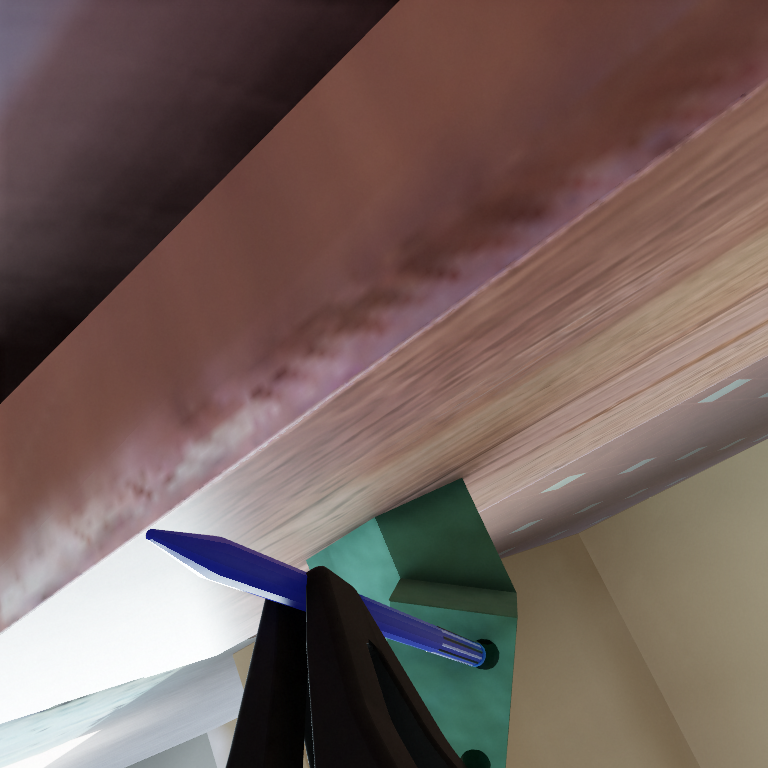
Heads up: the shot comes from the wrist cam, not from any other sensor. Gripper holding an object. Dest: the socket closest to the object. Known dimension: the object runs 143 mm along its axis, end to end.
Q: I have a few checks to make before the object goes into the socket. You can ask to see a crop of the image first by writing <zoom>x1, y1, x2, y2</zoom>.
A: <zoom>390, 600, 550, 760</zoom>
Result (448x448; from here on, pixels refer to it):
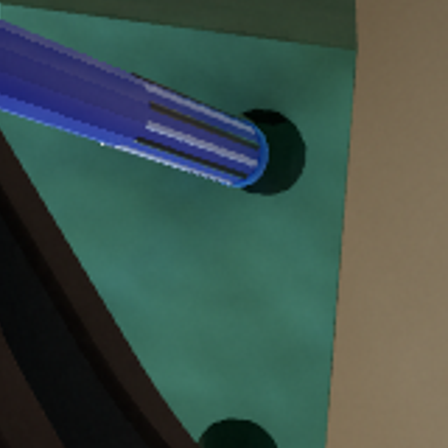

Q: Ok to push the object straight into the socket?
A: No. Swing the object's back end 18.1° right and 24.7° to the far side, pivoting on its leading end. Shift the object 2 mm right. Then guide it straight in.

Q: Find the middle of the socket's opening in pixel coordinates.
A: [262, 152]

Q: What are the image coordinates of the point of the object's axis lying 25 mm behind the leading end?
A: [161, 124]

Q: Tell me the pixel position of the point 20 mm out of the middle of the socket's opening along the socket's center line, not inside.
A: [255, 229]

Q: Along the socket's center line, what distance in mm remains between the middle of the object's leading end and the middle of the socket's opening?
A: 3 mm

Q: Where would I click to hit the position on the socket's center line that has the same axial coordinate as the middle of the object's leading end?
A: [261, 164]

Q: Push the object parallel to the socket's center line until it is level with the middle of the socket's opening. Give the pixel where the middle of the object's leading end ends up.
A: [243, 142]

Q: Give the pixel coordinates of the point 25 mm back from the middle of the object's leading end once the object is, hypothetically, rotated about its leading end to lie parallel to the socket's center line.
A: [230, 255]
